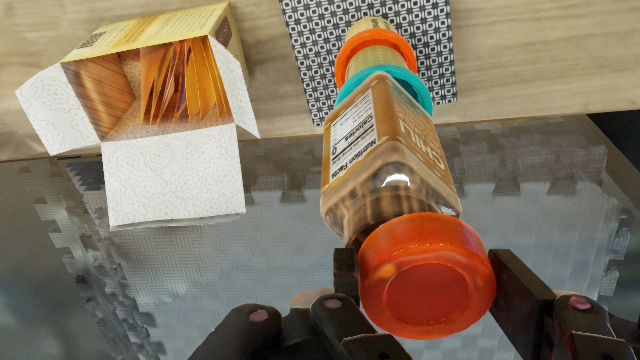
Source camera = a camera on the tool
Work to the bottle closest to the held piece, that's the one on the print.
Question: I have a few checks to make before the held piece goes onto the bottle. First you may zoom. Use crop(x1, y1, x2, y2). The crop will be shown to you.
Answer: crop(280, 100, 540, 360)
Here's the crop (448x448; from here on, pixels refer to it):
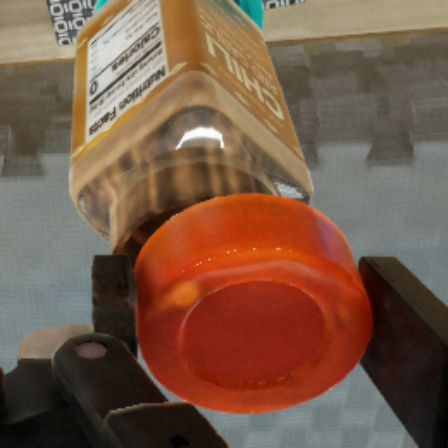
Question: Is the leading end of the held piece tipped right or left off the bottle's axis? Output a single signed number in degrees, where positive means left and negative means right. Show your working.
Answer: Leading end at (241, 281)
10 mm back along its center line: (250, 317)
If it were straight, that would be at (248, 318)
The difference has a component of 1.4 px right
At about 5.32 px/mm, that's 1.4 / 5.32 = 0.3 mm
Its back end leans asin(0.3 / 10) = 2° that way, so its leading end points left
So: 2
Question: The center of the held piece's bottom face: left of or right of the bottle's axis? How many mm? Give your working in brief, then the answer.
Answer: Leading end at (241, 281), bottle at (200, 269)
Gap along the axis ≈ 2.4 mm
Pushed straight on, it lands at (240, 273)
Its miss has a component of 38.0 px right
Scale that way ≈ 4.98 px/mm
Offset = 38.0 / 4.98 = 7.6 mm
So: 7.6 mm right
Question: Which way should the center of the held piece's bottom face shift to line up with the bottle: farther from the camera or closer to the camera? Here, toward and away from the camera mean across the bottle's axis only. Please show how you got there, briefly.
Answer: Leading end at (241, 281), bottle at (200, 269)
Gap along the axis ≈ 2.4 mm
Pushed straight on, it lands at (240, 273)
Its miss has a component of 9.5 px farther from the camera
Scale that way ≈ 3.6 px/mm
Offset = 9.5 / 3.6 = 2.6 mm
So: closer
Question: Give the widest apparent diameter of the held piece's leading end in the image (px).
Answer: 223
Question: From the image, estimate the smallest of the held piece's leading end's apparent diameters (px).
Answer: 164
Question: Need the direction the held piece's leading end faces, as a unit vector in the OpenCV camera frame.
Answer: [0.01, -0.54, 0.84]
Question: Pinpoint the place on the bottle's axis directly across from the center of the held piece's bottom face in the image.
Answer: (202, 277)
